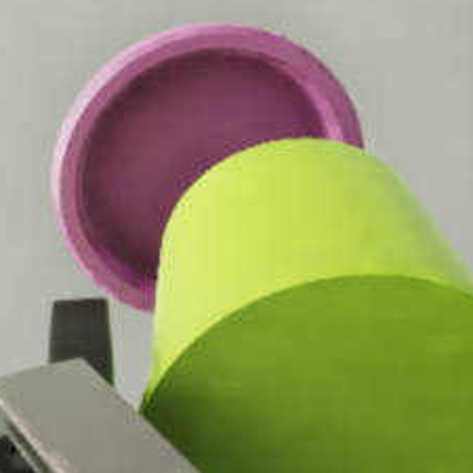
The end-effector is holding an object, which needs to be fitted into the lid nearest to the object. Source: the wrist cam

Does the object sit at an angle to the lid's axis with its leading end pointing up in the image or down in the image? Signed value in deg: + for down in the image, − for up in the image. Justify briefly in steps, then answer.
Leading end at (292, 248)
30 mm back along its center line: (334, 364)
If it were straight, that would be at (355, 324)
The difference has a component of 41.3 px down in the image
At about 7.73 px/mm, that's 41.3 / 7.73 = 5.3 mm
Its tail end leans asin(5.3 / 30) = 10° that way, so its leading end points up in the image
=> -10
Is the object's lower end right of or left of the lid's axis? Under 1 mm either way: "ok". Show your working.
Leading end at (292, 248), lid at (211, 176)
Gap along the axis ≈ 24.1 mm
Pushed straight in, it lands at (253, 202)
Its miss has a component of 43.3 px right
Scale that way ≈ 6.14 px/mm
Offset = 43.3 / 6.14 = 7.1 mm
=> Right
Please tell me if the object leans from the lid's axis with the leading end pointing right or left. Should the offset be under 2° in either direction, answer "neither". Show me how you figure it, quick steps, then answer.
Leading end at (292, 248)
30 mm back along its center line: (334, 364)
If it were straight, that would be at (355, 324)
The difference has a component of 17.7 px left
At about 8.0 px/mm, that's 17.7 / 8.0 = 2.2 mm
Its tail end leans asin(2.2 / 30) = 4° that way, so its leading end points right
=> Right
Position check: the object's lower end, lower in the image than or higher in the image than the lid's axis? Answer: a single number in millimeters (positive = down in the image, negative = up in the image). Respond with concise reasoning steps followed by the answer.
Leading end at (292, 248), lid at (211, 176)
Gap along the axis ≈ 24.1 mm
Pushed straight in, it lands at (253, 202)
Its miss has a component of 27.1 px down in the image
Scale that way ≈ 6.03 px/mm
Offset = 27.1 / 6.03 = 4.5 mm
=> 4.5
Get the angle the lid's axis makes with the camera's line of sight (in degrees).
19°
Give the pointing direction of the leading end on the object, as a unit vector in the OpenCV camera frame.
[-0.06, -0.40, 0.91]
